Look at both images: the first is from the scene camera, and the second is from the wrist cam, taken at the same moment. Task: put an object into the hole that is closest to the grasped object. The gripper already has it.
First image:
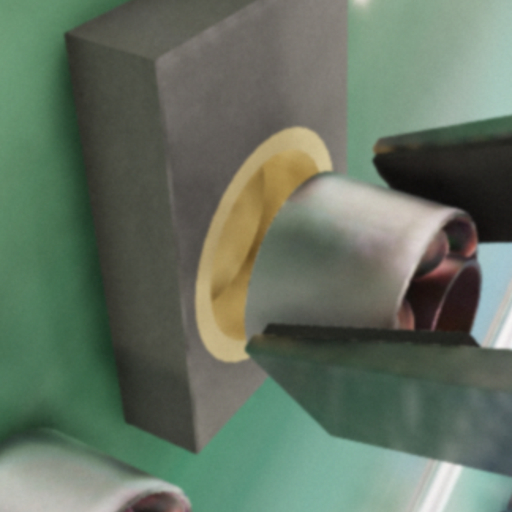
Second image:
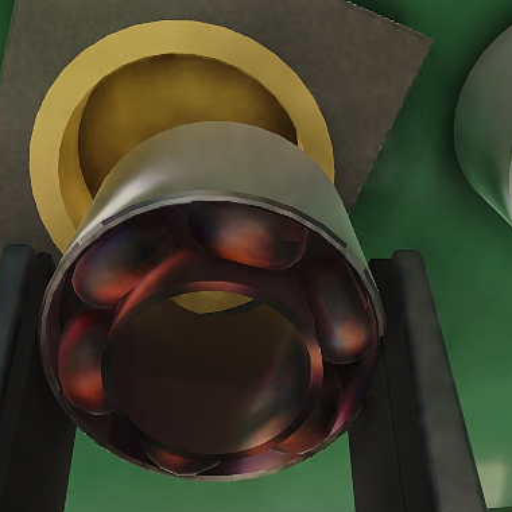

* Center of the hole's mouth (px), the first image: (271, 245)
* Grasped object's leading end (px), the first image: (302, 269)
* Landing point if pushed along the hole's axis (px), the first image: (248, 250)
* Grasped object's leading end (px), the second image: (219, 250)

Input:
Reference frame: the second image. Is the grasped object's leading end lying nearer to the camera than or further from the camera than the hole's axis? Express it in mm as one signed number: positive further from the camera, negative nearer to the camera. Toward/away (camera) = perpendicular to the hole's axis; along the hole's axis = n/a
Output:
6

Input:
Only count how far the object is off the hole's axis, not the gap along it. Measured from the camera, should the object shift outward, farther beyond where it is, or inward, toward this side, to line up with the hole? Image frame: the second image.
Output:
Inward
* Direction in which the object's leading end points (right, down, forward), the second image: [-0.02, -0.48, 0.88]
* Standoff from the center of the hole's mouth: 14 mm
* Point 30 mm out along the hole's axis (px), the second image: (170, 250)
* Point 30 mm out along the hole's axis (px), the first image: (384, 285)
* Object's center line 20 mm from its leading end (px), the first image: (383, 297)
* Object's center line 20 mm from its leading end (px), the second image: (216, 309)
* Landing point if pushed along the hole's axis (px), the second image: (220, 219)
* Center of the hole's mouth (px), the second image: (183, 183)
